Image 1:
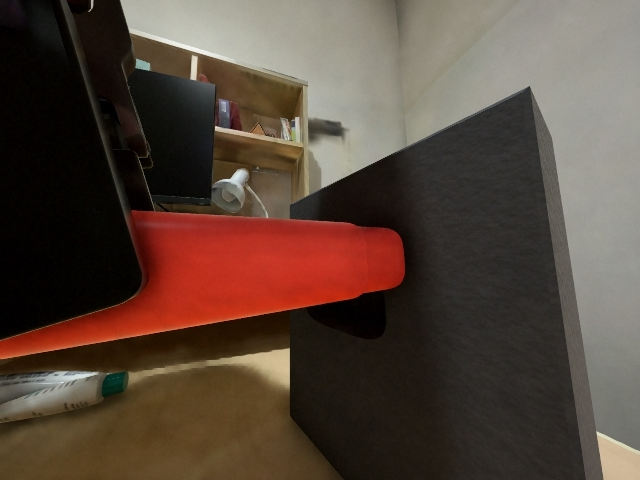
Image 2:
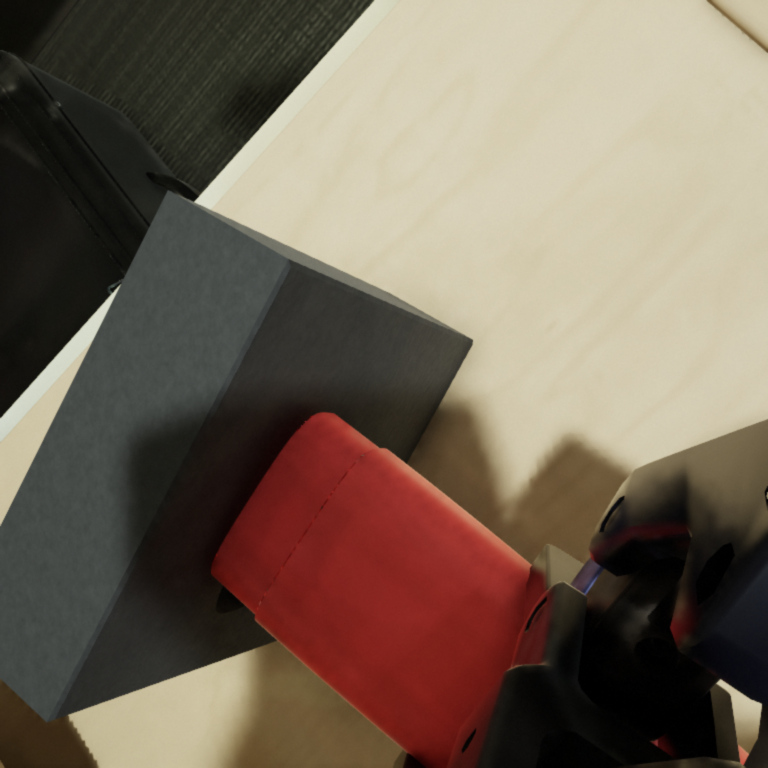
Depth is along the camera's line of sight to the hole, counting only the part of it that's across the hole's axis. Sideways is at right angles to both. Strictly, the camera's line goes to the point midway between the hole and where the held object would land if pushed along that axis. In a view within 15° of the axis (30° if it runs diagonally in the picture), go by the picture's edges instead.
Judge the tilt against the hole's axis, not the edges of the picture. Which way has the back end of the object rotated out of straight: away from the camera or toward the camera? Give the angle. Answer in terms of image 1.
Away from the camera, 6°
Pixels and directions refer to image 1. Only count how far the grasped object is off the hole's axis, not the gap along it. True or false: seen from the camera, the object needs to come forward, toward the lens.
False
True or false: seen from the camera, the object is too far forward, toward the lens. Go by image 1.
True
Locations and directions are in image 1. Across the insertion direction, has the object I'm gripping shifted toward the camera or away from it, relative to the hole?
It has shifted toward the camera.
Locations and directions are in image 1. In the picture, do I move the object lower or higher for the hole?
Move it lower in the picture.
